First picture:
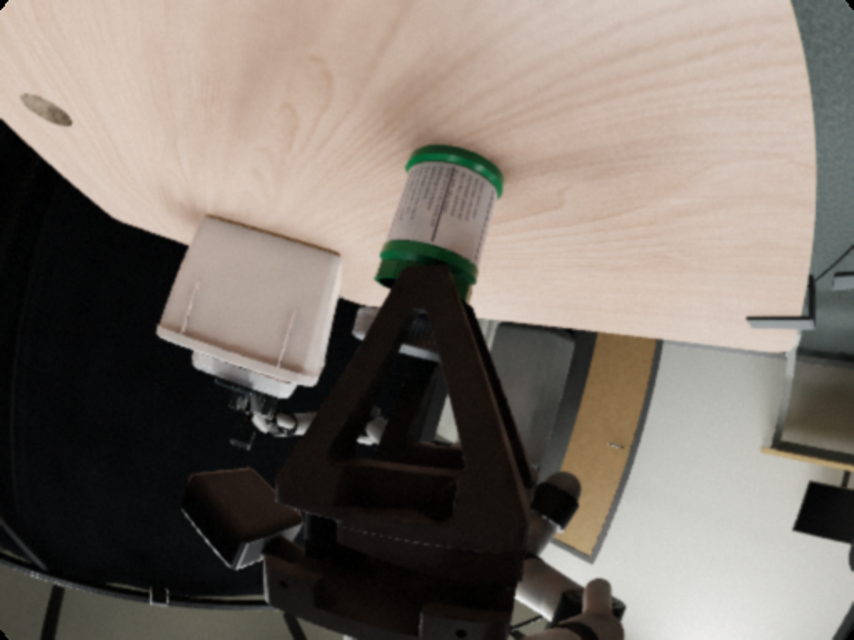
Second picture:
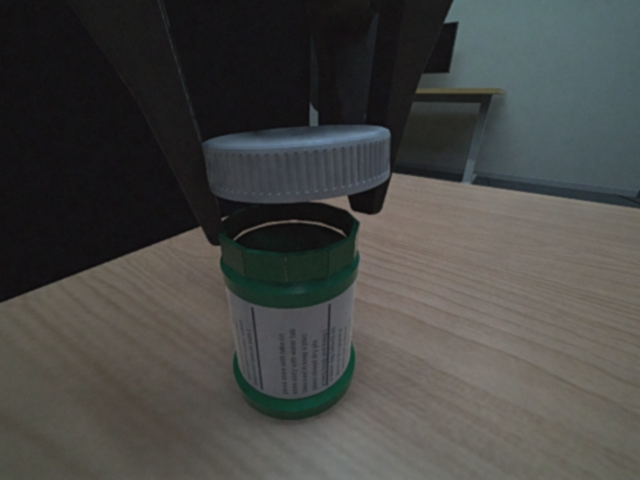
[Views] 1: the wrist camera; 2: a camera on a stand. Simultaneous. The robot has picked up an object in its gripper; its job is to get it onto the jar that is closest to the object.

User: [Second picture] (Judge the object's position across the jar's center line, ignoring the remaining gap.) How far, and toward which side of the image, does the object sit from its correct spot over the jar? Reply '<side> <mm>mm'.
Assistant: right 2.8mm

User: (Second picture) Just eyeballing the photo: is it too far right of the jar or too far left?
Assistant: It's too far right.
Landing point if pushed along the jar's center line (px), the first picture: (422, 294)
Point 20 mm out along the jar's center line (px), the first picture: (405, 346)
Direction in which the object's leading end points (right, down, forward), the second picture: [0.06, 0.90, 0.43]
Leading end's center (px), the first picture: (413, 325)
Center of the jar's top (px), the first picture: (421, 292)
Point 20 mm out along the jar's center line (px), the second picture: (287, 139)
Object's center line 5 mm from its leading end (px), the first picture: (409, 338)
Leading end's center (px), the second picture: (300, 175)
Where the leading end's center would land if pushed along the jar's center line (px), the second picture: (301, 221)
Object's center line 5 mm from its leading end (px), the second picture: (298, 153)

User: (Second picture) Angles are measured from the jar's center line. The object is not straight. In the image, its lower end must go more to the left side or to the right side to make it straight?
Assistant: left

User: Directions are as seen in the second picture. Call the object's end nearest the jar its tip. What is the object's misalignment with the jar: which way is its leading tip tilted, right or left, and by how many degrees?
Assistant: Right, 4.2 degrees
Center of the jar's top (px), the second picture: (290, 222)

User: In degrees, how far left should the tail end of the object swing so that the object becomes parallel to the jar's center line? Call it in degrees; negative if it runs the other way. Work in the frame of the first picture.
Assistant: +0.6
